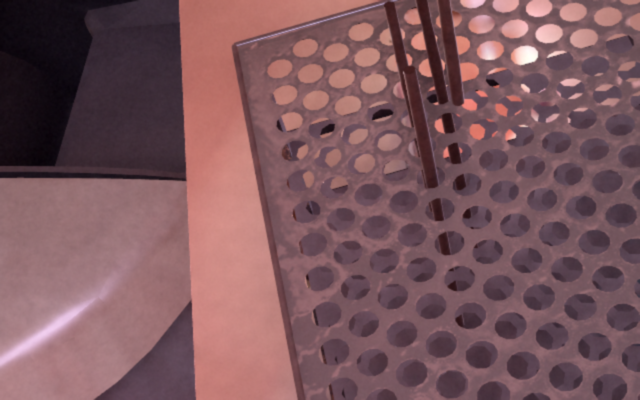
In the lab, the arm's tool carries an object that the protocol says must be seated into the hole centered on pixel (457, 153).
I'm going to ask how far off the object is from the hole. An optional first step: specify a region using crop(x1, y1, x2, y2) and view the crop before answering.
crop(370, 0, 580, 210)
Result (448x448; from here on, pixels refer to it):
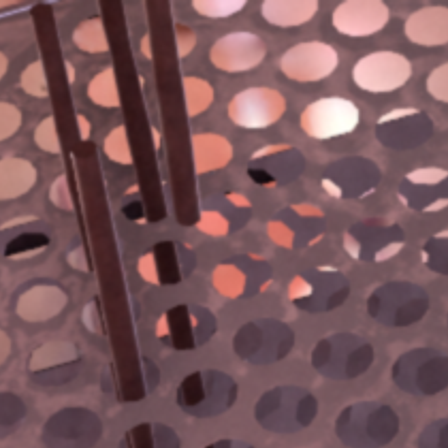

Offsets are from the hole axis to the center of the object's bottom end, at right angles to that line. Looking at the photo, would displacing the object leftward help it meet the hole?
Yes

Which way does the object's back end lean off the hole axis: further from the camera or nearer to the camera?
further

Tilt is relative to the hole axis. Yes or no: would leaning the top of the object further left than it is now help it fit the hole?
yes

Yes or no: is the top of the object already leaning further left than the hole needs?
no

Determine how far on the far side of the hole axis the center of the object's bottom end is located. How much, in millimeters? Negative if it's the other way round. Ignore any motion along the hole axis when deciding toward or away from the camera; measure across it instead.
-3.2
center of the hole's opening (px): (186, 327)
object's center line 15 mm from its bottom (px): (176, 127)
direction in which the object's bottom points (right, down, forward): [0.18, 0.66, 0.72]
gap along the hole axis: 24.3 mm
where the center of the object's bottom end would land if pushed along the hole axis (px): (211, 341)
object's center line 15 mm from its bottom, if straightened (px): (172, 133)
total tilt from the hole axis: 4°
